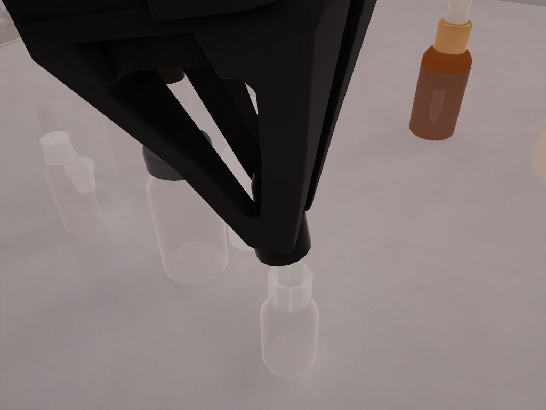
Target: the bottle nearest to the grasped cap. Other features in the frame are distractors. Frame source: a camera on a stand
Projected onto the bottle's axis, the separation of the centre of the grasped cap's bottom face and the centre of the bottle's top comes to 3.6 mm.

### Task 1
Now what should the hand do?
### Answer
Swing the grasped cap's upper end 11° right and 3° closer to the camera, pivoting on its leading end. Shift the grasped cap 2.3 mm right and 8.2 mm closer to the camera. Then slide it straight on.
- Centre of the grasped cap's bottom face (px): (283, 246)
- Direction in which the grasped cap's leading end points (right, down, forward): [0.20, 0.80, 0.56]
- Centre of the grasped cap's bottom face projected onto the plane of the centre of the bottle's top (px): (283, 254)
